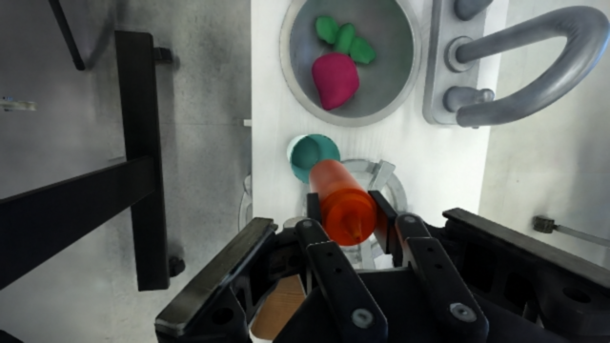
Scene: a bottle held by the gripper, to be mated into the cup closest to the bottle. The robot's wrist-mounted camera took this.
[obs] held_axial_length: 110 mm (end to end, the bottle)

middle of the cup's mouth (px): [315, 160]

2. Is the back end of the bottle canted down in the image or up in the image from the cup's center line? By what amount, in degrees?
4 degrees down

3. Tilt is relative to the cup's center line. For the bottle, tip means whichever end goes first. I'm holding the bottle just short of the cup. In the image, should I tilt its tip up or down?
Down
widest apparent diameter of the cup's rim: 49 px
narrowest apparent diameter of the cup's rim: 47 px
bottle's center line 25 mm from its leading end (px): [332, 186]
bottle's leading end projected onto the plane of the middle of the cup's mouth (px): [323, 174]

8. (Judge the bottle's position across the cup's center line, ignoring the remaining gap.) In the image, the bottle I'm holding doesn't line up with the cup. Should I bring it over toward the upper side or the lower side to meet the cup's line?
upper

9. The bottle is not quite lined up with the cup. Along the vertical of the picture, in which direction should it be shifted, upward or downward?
Upward

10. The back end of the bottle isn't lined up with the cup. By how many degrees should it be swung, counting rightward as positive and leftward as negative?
+7°

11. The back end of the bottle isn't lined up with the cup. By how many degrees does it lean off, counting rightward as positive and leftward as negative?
-7°
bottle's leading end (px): [328, 178]
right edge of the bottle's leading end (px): [347, 178]
